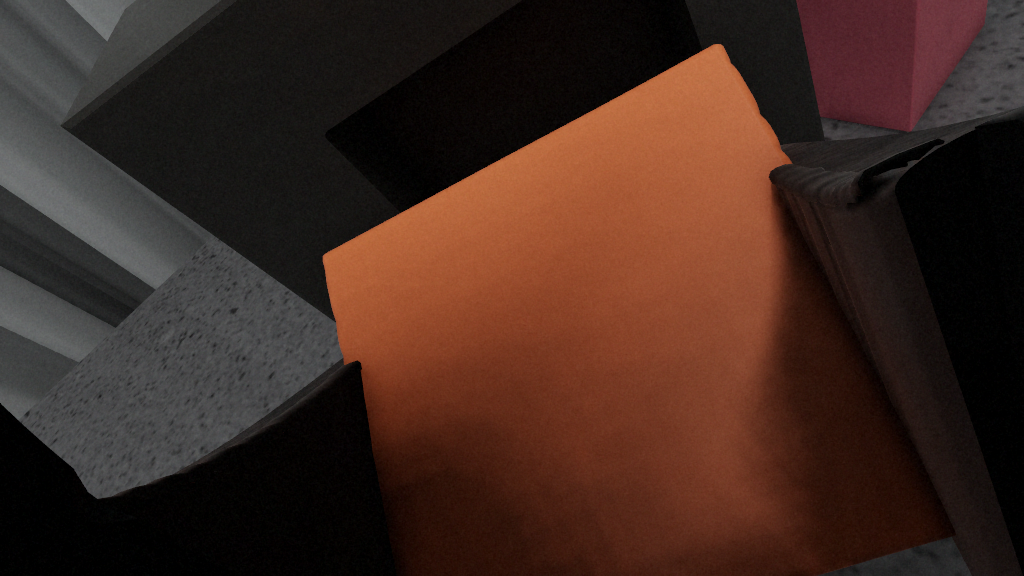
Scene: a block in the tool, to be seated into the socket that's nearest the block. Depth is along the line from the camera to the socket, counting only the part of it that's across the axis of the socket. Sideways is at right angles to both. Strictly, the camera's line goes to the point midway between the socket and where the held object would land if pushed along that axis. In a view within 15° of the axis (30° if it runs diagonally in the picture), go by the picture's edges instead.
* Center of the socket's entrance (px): (558, 159)
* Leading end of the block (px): (568, 231)
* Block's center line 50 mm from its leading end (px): (680, 516)
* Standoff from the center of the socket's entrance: 20.8 mm
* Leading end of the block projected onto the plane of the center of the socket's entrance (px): (543, 163)
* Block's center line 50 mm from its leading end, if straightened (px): (668, 494)
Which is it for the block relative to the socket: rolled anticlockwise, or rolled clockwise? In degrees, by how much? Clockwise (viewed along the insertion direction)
Clockwise, 1 degree
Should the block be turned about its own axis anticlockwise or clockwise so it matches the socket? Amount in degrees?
Anticlockwise, 1 degree
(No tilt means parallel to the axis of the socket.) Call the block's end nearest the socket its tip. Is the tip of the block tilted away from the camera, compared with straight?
No
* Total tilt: 20 degrees
